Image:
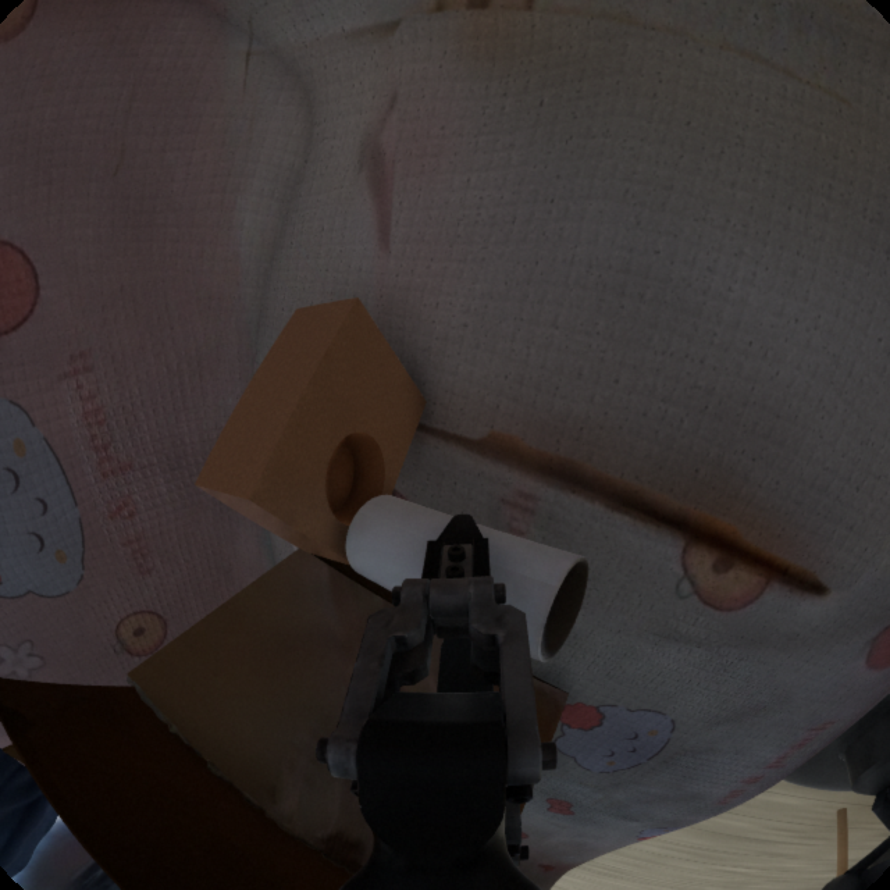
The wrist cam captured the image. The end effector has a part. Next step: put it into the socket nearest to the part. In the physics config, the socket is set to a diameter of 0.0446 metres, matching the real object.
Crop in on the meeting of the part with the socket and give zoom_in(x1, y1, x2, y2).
zoom_in(260, 280, 680, 700)
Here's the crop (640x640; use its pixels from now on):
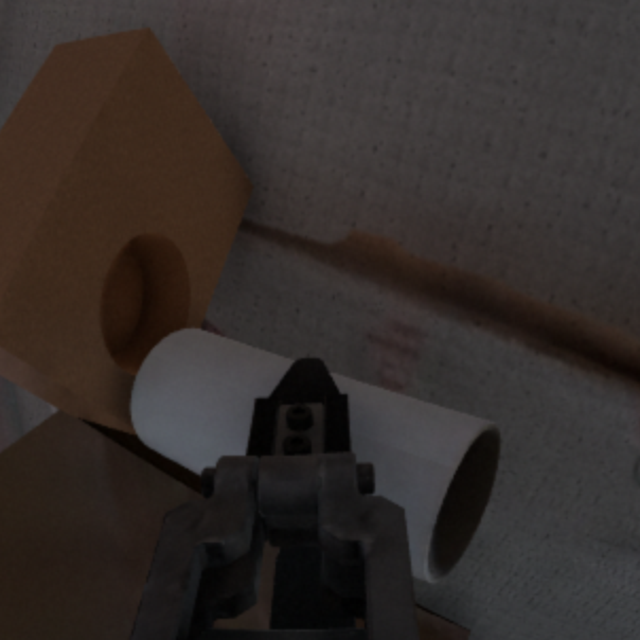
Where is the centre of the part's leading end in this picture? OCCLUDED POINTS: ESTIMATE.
[181, 391]
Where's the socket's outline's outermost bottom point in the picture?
[136, 374]
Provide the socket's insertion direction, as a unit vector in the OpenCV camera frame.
[-0.89, -0.07, 0.45]
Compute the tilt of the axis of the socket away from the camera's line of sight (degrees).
52
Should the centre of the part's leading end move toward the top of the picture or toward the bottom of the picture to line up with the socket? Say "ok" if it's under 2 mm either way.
Up
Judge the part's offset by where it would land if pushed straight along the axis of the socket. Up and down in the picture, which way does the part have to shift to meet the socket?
Up
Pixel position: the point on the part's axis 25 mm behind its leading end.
[238, 416]
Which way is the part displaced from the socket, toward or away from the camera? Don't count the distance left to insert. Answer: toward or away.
away
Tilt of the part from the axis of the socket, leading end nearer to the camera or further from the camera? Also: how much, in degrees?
9° further
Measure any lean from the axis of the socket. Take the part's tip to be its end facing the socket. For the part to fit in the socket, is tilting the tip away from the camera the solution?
No
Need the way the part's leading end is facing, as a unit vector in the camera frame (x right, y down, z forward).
[-0.78, -0.16, 0.61]
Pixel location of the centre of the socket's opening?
[149, 304]
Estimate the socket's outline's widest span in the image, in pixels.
144
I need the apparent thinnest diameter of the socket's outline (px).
89
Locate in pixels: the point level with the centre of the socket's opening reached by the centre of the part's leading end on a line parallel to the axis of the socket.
[162, 386]
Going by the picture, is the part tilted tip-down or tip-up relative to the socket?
tip-up
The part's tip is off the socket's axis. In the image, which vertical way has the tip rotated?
Up
